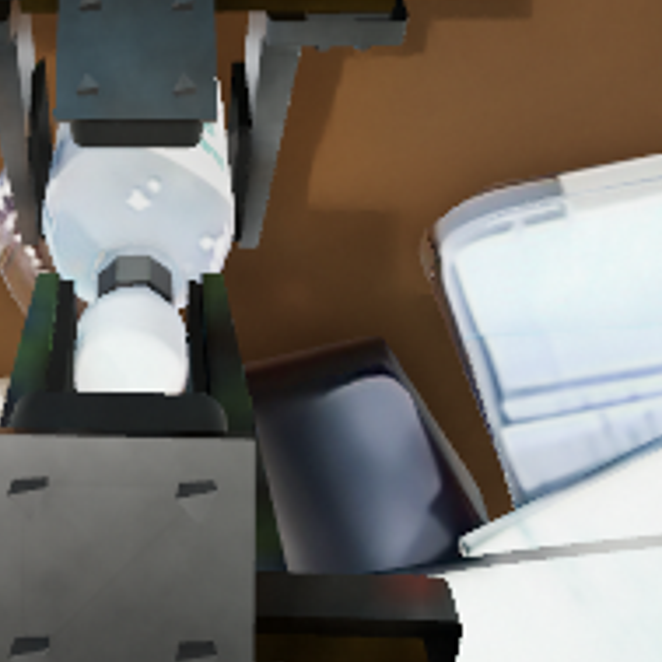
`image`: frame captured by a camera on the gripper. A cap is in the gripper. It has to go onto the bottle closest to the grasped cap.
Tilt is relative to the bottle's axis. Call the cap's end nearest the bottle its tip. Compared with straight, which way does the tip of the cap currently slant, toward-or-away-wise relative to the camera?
Away from the camera
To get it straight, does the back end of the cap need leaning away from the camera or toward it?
Away from the camera
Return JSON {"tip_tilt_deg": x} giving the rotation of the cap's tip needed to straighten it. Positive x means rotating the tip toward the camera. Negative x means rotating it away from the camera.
{"tip_tilt_deg": 8}
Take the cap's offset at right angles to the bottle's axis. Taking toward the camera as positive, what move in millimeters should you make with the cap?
-3 mm
